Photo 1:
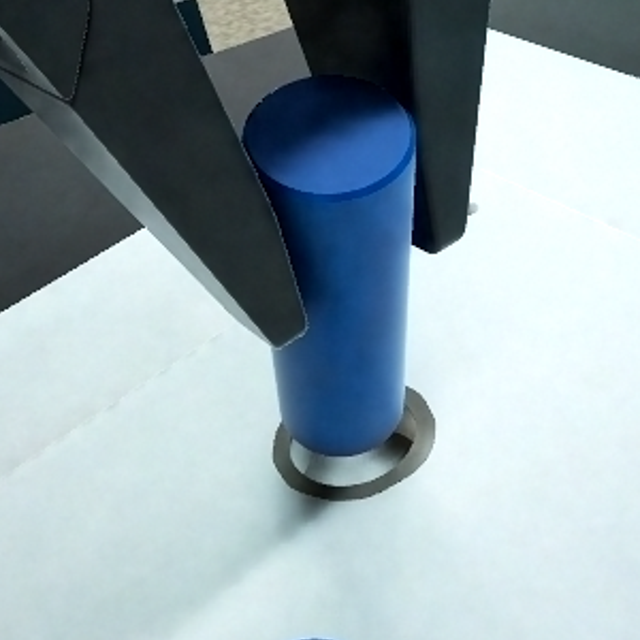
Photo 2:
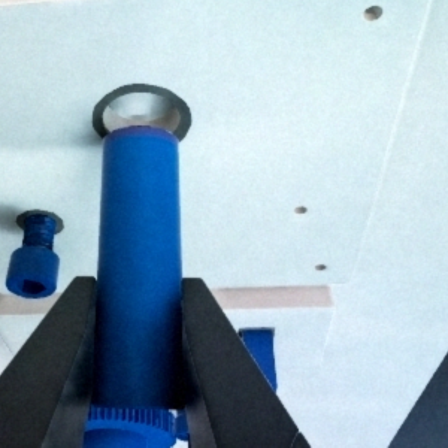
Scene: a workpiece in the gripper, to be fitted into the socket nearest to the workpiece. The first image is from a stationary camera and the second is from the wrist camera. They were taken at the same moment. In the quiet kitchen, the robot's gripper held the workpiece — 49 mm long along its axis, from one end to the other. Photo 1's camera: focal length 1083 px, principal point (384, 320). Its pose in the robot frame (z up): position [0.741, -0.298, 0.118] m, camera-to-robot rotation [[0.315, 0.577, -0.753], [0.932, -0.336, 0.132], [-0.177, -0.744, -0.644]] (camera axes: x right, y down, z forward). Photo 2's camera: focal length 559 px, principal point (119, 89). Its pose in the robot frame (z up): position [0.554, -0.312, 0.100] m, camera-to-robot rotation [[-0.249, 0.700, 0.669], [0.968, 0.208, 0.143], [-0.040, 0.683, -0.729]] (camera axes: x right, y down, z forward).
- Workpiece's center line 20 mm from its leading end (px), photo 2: (139, 235)
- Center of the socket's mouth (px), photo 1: (352, 435)
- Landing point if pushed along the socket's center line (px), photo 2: (140, 120)
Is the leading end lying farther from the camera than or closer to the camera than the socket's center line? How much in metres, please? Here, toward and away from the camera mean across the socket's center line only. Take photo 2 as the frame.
0.000 m
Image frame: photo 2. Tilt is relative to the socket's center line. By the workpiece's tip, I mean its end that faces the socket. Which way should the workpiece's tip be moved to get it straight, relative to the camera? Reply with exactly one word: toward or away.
away
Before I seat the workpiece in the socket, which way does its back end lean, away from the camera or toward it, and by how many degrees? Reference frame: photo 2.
Away from the camera, by 18 degrees.
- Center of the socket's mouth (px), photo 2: (141, 120)
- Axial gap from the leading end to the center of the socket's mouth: 0.006 m
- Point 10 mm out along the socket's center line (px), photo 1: (336, 382)
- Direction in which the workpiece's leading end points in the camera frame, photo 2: [0.03, -0.88, 0.48]
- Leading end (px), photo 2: (140, 140)
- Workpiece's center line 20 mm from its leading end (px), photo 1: (337, 315)
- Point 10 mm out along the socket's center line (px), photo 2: (140, 155)
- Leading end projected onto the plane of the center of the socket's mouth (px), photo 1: (350, 434)
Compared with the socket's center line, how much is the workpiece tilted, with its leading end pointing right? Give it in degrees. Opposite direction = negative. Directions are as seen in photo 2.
0
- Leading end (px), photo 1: (341, 403)
